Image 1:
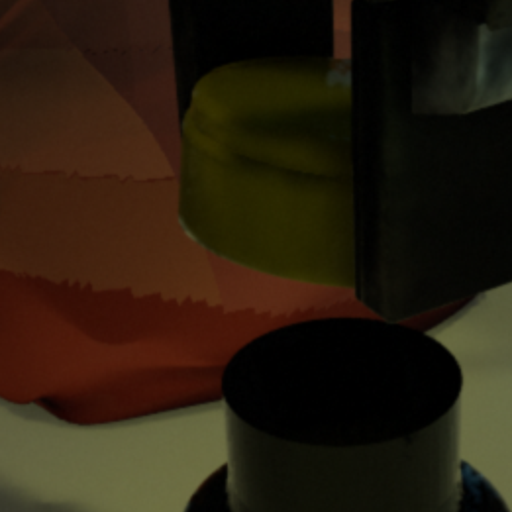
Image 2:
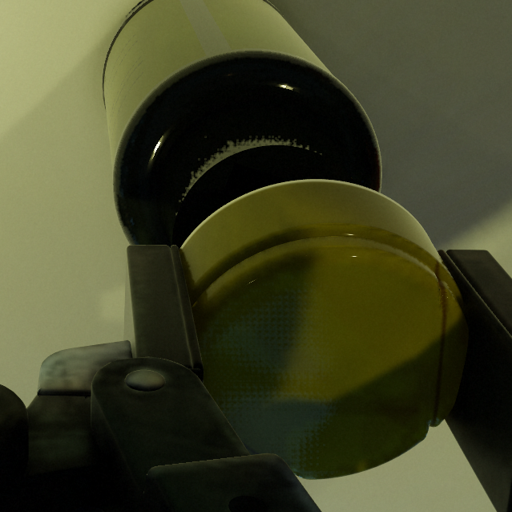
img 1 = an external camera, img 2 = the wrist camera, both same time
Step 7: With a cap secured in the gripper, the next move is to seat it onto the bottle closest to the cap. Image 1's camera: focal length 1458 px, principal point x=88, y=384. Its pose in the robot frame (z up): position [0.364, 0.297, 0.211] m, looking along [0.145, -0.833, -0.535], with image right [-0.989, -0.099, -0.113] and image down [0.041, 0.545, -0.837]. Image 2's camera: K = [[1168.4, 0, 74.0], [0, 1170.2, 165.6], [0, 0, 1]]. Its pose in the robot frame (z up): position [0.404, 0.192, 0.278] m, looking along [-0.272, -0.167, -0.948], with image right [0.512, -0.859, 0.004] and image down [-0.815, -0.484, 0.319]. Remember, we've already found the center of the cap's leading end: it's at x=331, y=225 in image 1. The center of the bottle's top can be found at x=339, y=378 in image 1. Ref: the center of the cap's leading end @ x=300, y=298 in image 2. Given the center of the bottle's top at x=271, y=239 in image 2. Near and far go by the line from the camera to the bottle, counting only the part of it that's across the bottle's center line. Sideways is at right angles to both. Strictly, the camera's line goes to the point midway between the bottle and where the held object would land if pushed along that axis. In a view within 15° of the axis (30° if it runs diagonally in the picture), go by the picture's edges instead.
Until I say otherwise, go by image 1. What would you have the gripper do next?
Swing the cap's tail end 9° to the left and 6° nearer to the camera, pivoting on its leading end. Then slide it straight on.
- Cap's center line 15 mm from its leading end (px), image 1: x=348, y=112
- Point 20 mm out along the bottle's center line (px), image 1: x=336, y=248
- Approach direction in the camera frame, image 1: [0.11, 0.84, 0.53]
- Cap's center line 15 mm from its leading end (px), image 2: x=321, y=365
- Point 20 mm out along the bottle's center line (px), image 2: x=293, y=291
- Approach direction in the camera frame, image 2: [0.00, -0.32, 0.95]
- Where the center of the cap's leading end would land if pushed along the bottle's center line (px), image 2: x=274, y=237
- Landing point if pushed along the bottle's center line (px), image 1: x=335, y=377
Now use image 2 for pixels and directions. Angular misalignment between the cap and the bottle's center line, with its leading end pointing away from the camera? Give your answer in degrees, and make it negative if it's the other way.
-10
